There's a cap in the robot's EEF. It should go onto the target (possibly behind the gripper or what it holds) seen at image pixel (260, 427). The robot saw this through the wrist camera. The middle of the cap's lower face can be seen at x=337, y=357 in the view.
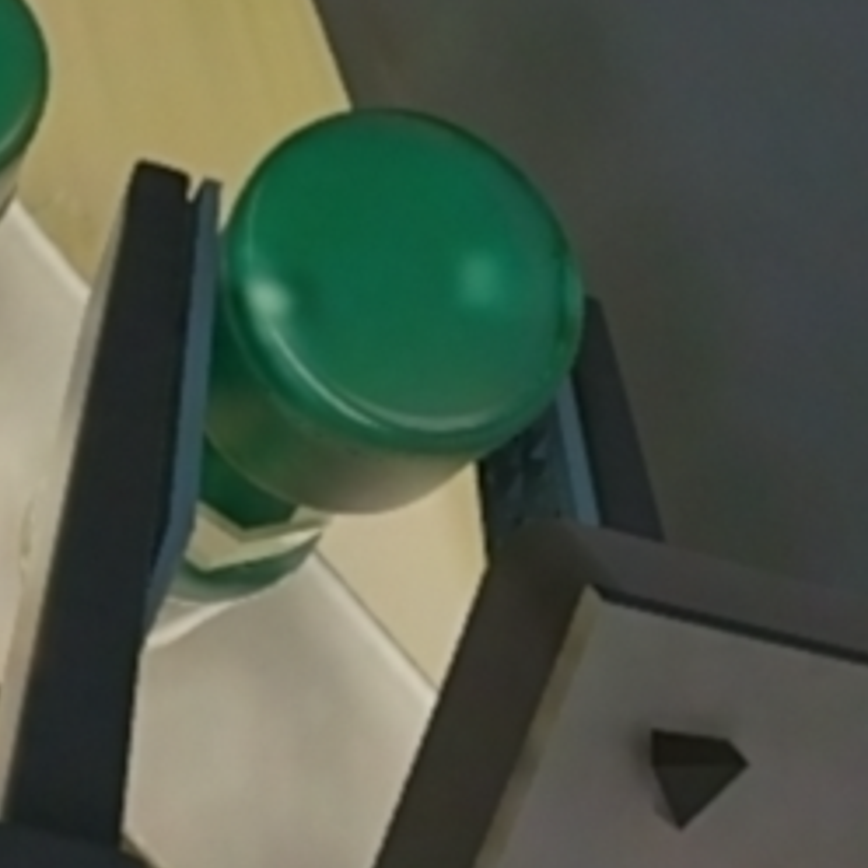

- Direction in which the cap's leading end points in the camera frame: [-0.29, 0.38, 0.88]
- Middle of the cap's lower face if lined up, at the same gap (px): x=338, y=357
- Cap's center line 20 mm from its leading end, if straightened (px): x=402, y=298
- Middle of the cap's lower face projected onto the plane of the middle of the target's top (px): x=259, y=427

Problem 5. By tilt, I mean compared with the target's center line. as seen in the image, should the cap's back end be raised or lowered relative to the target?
it should be lowered.

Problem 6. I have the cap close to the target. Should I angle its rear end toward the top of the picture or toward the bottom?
Bottom
